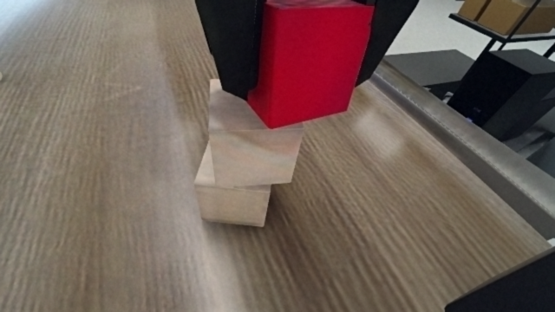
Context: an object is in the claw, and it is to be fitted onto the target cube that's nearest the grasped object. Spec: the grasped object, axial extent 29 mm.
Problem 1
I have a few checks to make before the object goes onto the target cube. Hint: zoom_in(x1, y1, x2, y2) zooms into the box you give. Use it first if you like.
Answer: zoom_in(170, 0, 450, 280)
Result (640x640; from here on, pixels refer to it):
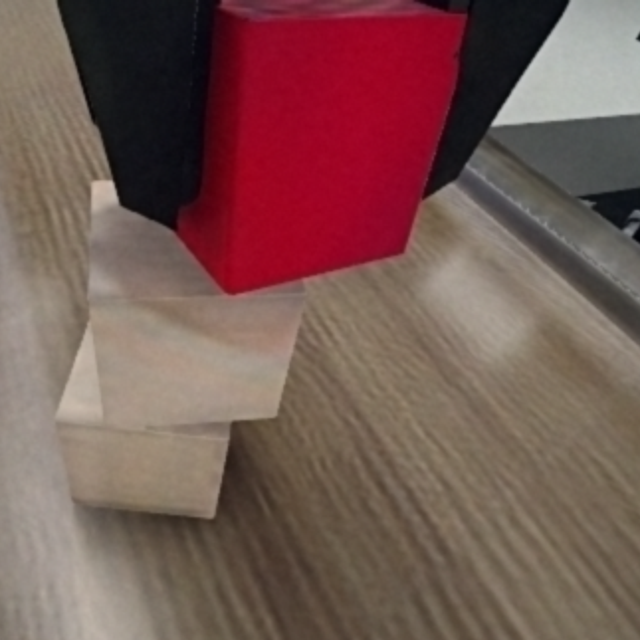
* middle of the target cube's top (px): [191, 230]
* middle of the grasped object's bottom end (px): [270, 224]
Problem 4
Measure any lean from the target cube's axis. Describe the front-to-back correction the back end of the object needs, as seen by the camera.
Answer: Leaning toward the camera
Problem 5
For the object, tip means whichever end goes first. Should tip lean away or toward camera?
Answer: away
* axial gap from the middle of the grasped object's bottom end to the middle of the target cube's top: 2.9 mm
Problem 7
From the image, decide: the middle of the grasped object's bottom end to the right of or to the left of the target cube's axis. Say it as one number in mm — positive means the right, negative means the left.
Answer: 11.7
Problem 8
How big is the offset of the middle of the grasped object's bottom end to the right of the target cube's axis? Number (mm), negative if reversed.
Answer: 11.7
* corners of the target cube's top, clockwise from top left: [90, 176], [269, 179], [309, 294], [85, 299]
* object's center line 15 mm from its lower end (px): [281, 119]
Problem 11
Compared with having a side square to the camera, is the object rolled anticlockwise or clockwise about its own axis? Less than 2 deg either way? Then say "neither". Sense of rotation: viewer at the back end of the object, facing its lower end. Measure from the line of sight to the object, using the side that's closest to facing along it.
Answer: anticlockwise
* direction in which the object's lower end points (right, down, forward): [-0.07, 0.75, 0.66]
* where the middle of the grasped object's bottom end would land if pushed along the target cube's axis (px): [267, 240]
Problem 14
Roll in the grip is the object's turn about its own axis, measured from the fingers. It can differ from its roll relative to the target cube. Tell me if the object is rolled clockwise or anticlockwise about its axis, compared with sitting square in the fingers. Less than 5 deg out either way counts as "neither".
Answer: anticlockwise
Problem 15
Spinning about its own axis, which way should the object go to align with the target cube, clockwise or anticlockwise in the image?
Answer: It should go clockwise.
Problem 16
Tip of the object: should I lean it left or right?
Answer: Left.
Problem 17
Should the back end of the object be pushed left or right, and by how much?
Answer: Right, 3°
